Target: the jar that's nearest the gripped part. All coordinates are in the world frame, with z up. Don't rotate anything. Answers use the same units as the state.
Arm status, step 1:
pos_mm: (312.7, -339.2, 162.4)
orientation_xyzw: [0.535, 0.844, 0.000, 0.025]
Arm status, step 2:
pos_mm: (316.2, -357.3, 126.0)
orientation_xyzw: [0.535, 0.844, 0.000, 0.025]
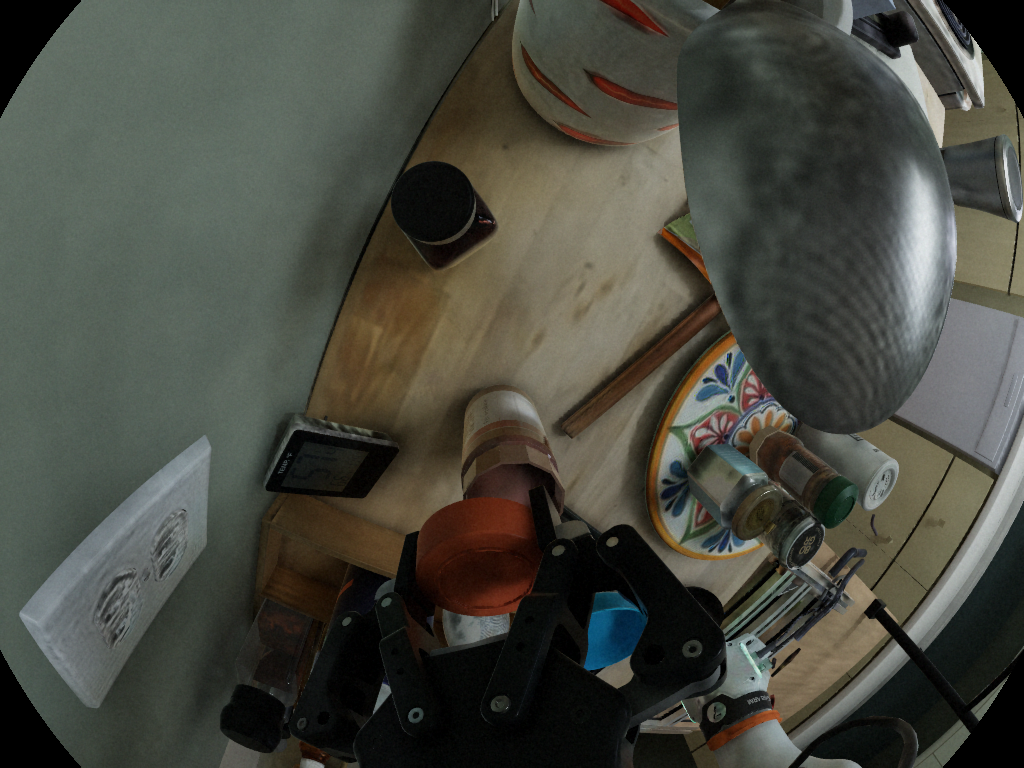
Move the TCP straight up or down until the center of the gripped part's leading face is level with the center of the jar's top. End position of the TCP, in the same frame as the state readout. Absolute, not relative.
(316.2, -357.3, 98.7)
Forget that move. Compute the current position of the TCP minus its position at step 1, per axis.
(3.5, -18.1, -36.4)
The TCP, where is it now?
(316.2, -357.3, 126.0)
